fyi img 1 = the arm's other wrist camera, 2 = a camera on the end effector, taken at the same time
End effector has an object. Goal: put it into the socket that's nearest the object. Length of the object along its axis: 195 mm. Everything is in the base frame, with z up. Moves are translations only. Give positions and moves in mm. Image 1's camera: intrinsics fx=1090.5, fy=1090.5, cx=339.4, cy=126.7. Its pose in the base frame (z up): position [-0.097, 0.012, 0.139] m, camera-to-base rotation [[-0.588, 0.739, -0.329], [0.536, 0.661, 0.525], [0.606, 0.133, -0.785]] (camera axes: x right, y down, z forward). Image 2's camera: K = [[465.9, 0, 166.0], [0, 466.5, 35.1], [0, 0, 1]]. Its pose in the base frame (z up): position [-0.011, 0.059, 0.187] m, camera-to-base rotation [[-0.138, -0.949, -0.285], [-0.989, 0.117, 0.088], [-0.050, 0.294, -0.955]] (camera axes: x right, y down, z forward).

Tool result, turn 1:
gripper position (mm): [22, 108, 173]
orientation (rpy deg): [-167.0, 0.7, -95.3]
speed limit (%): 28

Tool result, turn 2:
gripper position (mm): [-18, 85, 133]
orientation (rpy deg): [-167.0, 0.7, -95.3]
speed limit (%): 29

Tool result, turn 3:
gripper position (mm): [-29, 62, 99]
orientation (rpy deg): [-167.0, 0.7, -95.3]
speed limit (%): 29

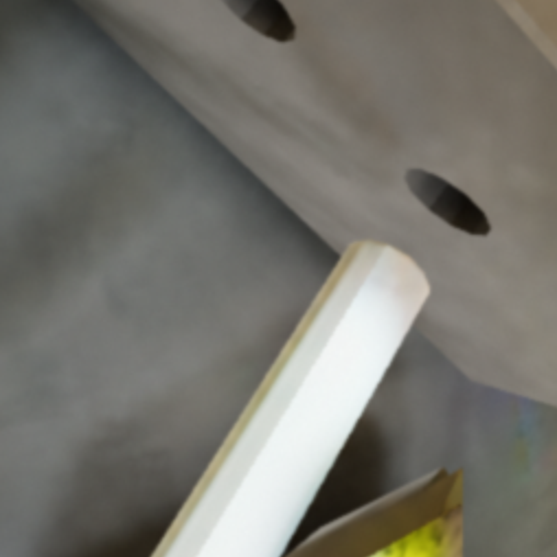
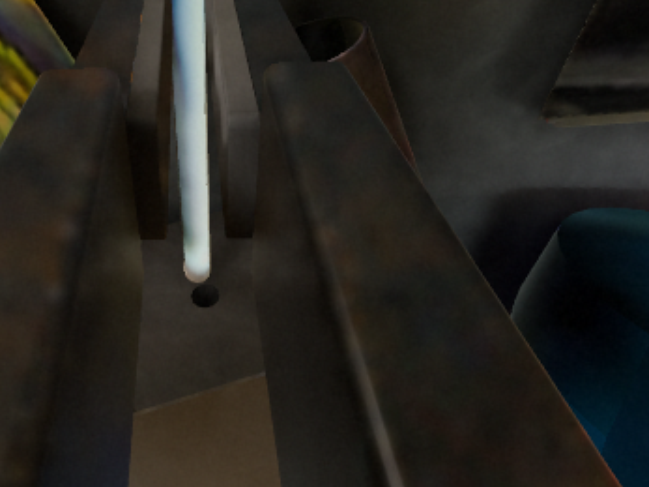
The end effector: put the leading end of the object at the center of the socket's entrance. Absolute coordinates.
[-35, 60, 102]

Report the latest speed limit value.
29%

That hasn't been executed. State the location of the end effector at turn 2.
[-18, 85, 133]

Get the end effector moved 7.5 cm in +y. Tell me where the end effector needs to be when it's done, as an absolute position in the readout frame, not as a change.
[-29, 137, 99]
